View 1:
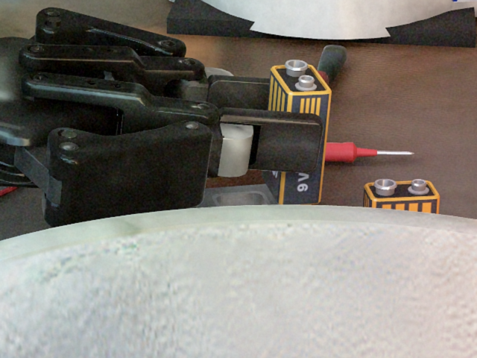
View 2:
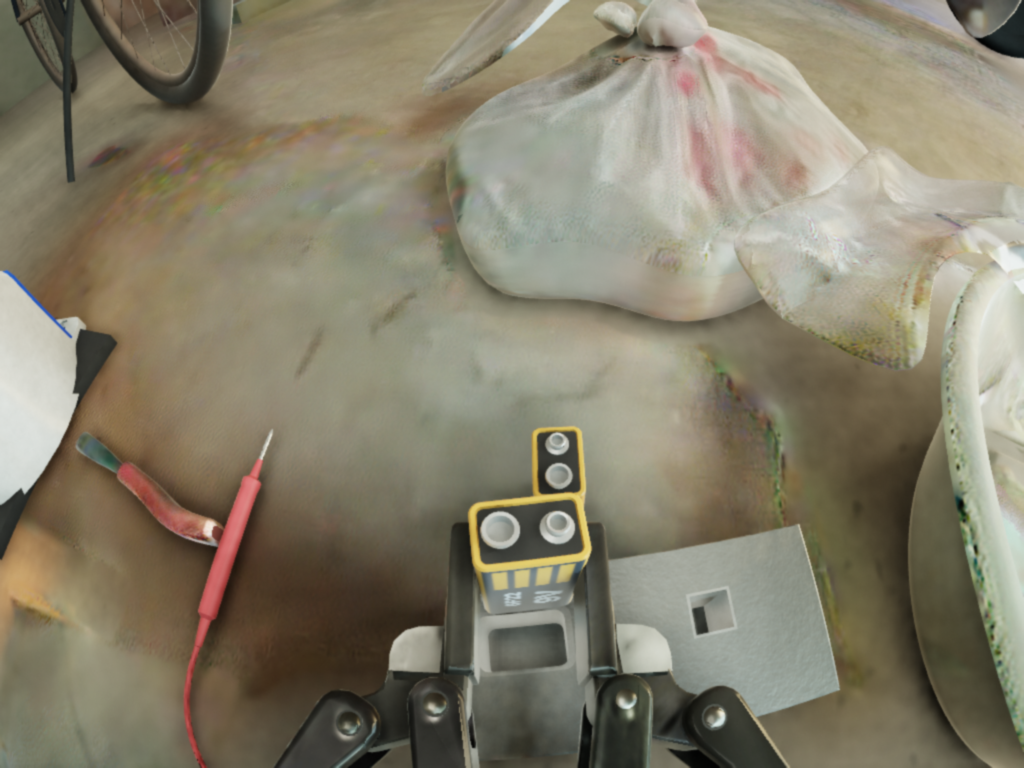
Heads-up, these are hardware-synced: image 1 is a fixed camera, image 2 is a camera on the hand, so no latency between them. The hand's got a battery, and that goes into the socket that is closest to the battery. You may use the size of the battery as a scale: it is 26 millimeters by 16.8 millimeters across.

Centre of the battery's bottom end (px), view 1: x=290, y=189
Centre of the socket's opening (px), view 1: x=245, y=208
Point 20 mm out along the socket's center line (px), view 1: x=246, y=158
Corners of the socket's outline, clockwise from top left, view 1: x=214, y=196, x=260, y=192, x=277, y=220, x=230, y=224
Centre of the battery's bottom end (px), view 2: x=525, y=584
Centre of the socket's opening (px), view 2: x=522, y=641
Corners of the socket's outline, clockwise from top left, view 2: x=475, y=617, x=563, y=608, x=570, y=664, x=479, y=672
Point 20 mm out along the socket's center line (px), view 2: x=517, y=632
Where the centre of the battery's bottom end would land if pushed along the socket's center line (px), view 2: x=527, y=589
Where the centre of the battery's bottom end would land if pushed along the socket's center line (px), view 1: x=290, y=208
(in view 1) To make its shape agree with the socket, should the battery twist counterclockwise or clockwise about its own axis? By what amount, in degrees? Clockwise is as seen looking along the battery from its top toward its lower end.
2° clockwise
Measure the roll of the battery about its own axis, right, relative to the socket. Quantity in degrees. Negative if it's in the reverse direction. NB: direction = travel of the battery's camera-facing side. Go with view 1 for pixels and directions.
2
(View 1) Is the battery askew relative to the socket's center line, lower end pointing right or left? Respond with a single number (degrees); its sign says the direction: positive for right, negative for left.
-3
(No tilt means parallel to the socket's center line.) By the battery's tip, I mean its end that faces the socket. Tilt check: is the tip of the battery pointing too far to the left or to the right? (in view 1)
left
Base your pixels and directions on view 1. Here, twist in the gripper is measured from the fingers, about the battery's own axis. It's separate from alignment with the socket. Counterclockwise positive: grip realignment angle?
-7°
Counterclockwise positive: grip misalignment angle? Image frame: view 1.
+7°
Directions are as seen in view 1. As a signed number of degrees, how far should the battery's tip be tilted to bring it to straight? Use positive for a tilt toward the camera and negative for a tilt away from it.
+4°
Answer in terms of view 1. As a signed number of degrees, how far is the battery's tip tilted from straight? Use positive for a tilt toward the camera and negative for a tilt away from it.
-4°
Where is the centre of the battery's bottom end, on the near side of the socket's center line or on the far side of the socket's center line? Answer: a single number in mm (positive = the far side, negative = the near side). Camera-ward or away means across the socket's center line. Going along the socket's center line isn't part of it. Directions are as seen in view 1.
1.1
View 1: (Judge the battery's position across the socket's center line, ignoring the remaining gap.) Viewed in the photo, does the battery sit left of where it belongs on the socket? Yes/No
No
